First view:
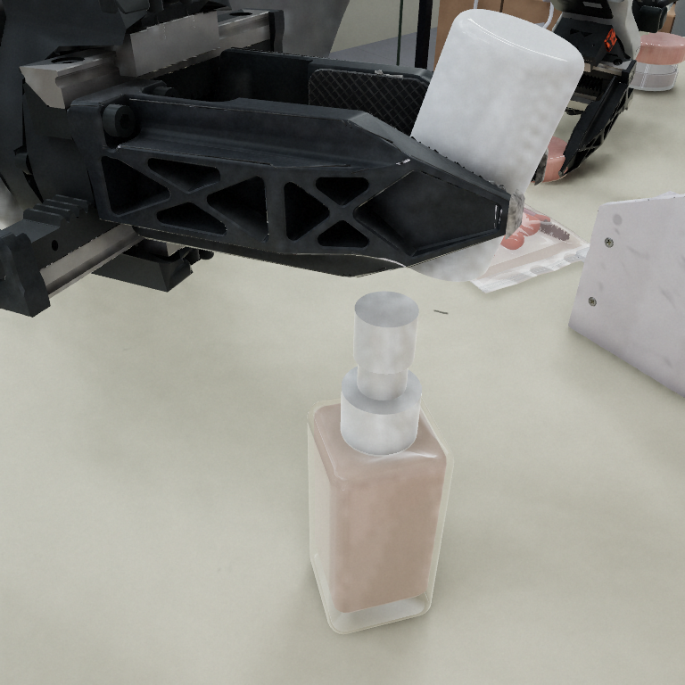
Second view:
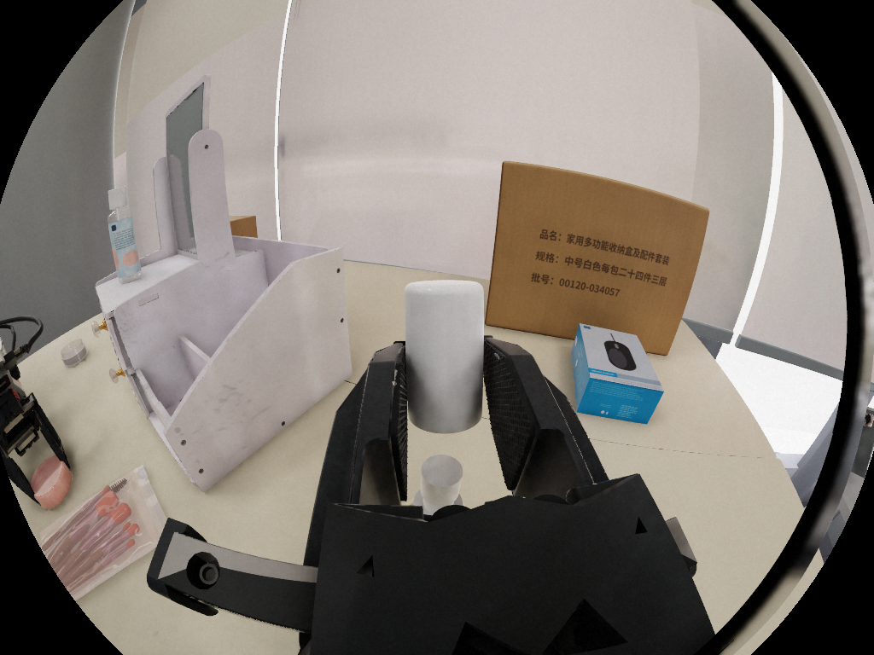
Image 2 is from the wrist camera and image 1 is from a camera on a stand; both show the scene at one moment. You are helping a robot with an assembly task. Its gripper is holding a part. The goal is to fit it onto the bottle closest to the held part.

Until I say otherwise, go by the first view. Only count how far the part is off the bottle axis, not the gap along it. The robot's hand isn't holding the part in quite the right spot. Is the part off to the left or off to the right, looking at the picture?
It's off to the right.
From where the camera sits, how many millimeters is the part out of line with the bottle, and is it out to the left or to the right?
8.5 mm, to the right
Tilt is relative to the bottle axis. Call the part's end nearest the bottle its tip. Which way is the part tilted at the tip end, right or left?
Left
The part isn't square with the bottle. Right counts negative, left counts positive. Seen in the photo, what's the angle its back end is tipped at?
-15°
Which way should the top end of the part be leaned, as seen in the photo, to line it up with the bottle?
Left
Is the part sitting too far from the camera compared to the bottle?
No
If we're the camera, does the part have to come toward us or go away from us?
away from us
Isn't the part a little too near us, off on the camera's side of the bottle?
Yes
